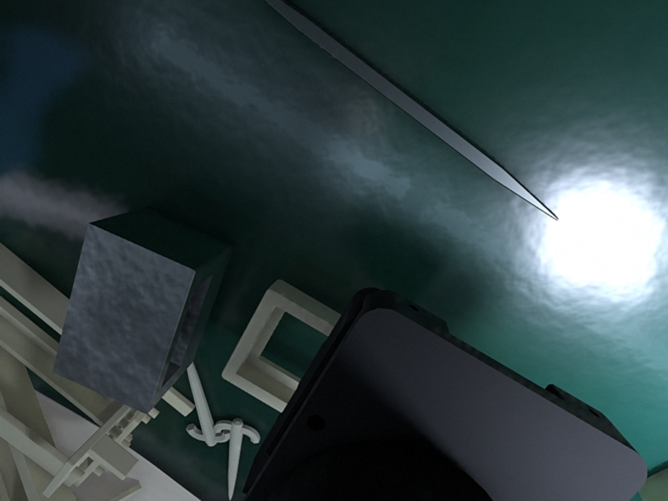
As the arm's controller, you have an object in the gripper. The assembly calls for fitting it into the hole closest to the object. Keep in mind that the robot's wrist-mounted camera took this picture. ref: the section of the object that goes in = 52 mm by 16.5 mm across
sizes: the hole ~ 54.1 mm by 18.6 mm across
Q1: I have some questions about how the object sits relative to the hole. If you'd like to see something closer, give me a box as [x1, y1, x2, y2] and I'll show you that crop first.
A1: [100, 191, 410, 501]
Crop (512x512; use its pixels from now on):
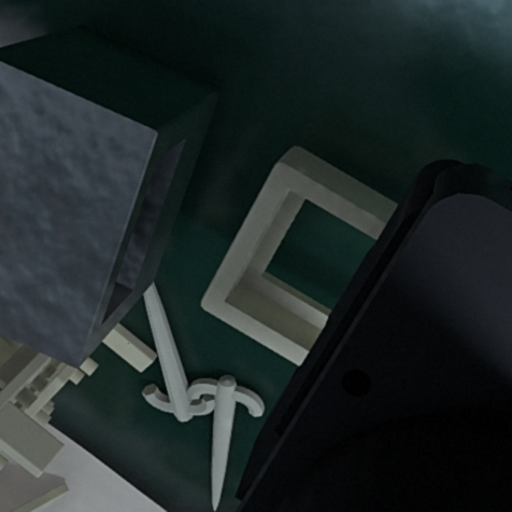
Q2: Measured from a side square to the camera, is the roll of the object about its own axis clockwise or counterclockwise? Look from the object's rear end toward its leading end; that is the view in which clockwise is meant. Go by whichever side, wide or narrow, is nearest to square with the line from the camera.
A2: Counterclockwise
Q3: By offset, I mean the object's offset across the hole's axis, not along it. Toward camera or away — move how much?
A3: 4.2 mm toward the camera.
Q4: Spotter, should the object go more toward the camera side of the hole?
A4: Yes
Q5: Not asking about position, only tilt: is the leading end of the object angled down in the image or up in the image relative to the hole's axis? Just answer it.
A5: Up
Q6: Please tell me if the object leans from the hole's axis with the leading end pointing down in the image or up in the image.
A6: Up
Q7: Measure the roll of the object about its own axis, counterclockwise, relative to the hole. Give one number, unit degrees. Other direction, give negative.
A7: -2.7
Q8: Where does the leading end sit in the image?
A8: (246, 223)
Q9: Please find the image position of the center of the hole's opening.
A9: (144, 231)
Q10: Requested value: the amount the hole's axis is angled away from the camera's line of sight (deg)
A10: 76.2
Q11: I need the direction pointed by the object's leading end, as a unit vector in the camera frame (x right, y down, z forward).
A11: [-0.86, -0.50, 0.02]
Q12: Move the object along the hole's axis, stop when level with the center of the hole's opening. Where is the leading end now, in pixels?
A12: (169, 189)
